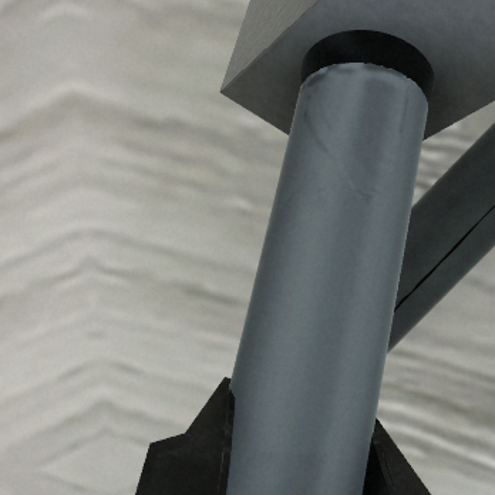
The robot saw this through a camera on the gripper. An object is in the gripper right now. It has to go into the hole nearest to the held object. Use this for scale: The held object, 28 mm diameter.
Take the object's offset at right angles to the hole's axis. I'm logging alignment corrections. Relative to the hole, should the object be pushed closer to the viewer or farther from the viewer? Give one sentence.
It should be pushed closer to the viewer.

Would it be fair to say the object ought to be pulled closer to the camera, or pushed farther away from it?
pulled

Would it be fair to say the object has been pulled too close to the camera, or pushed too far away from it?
pushed

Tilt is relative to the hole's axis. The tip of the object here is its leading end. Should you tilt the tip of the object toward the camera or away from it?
away

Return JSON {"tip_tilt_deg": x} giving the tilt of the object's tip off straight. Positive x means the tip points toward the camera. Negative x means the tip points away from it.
{"tip_tilt_deg": 5}

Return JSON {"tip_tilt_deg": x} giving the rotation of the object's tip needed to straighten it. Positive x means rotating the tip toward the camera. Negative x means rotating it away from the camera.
{"tip_tilt_deg": -5}
